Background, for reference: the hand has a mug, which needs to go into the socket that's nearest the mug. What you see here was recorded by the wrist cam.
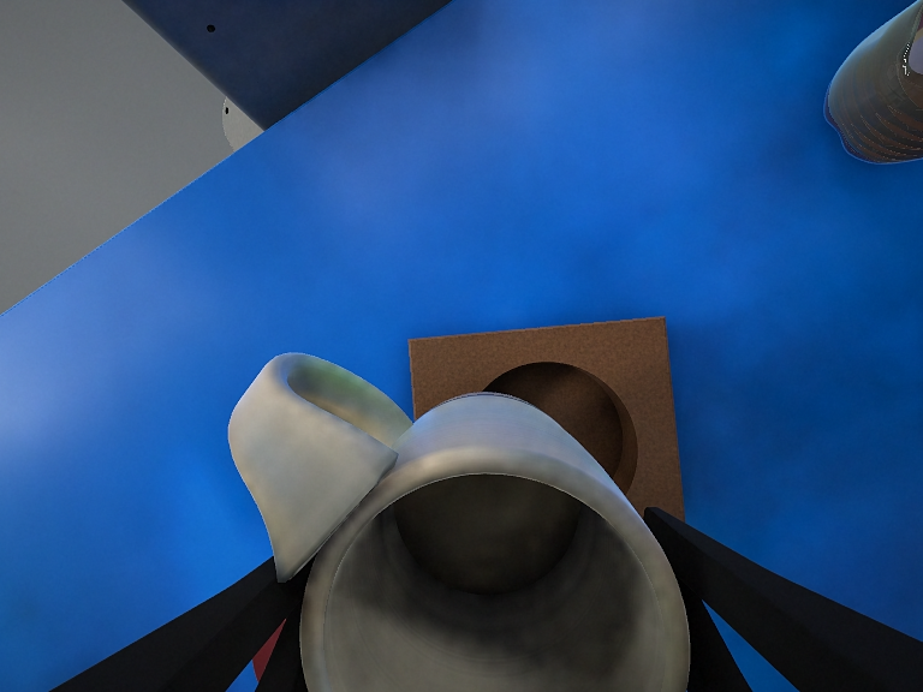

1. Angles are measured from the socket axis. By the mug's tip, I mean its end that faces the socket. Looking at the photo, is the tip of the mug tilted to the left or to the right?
To the left.
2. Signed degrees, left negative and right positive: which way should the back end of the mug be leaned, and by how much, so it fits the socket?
-5°
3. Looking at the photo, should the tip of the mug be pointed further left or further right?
It should be pointed further right.
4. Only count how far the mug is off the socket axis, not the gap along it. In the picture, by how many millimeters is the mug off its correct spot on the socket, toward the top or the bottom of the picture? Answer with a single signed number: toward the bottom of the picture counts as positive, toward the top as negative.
+11.7 mm
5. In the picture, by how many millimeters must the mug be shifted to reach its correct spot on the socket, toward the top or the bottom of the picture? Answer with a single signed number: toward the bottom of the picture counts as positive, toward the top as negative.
-11.7 mm
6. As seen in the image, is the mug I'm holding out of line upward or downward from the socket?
downward
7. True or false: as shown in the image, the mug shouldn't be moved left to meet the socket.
True
